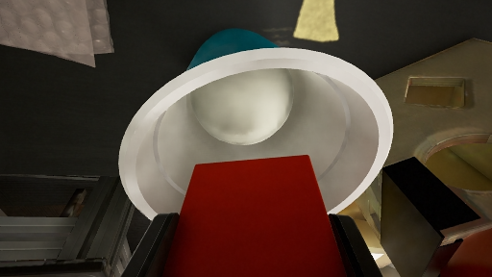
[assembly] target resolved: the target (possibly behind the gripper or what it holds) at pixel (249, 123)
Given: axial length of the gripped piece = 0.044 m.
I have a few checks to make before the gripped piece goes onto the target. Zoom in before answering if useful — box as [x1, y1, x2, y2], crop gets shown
[110, 17, 370, 277]
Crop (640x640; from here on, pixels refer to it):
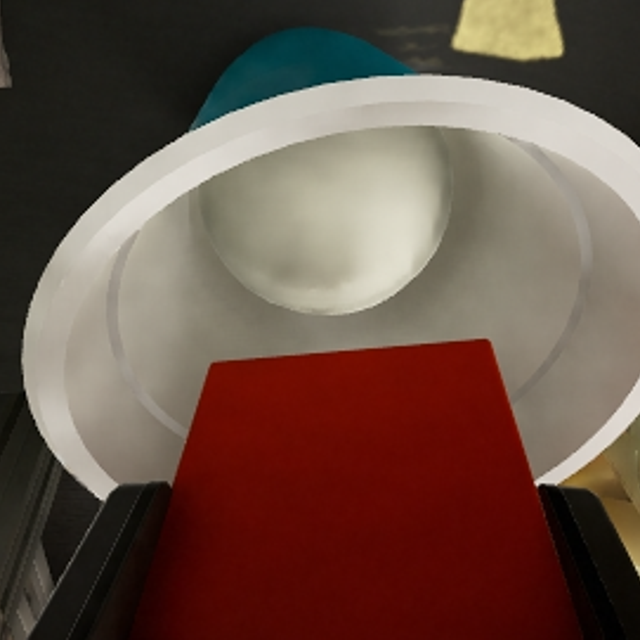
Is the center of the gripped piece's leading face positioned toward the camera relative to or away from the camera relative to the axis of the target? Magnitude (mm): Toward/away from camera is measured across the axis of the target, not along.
away, 11.9 mm
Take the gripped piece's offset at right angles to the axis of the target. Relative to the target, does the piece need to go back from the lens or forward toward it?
Forward toward the lens, 11.9 mm.
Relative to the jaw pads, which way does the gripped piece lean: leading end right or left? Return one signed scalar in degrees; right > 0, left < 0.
-1
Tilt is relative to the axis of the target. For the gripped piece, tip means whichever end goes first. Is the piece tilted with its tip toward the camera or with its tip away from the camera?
It's tilted 3° with its tip away from the camera.
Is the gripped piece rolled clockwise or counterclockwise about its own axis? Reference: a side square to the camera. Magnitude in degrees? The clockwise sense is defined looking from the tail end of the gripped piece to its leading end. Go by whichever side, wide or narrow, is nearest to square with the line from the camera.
counterclockwise, 6°
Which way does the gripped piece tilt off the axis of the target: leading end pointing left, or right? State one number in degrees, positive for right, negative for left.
9
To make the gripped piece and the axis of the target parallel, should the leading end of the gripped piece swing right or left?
left
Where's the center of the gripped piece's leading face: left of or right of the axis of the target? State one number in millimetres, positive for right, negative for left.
-3.9
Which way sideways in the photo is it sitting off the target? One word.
left
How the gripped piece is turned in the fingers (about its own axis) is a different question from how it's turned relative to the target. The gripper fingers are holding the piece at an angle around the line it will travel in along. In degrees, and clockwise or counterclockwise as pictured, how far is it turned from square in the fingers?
6 degrees, counterclockwise
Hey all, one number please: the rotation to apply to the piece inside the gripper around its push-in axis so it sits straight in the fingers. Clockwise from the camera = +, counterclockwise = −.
6°
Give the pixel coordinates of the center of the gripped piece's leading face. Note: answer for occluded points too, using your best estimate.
(361, 435)
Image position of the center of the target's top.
(342, 261)
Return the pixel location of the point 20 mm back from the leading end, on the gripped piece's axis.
(362, 546)
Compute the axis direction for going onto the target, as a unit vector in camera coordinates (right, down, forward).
[-0.13, -0.63, 0.77]
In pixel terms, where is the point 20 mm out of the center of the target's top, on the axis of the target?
(357, 321)
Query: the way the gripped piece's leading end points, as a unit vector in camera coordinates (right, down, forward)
[0.03, -0.62, 0.79]
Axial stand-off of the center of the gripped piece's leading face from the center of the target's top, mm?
36.7 mm
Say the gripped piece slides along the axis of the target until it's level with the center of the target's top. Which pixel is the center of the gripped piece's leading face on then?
(334, 305)
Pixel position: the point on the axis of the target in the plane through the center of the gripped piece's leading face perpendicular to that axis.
(374, 389)
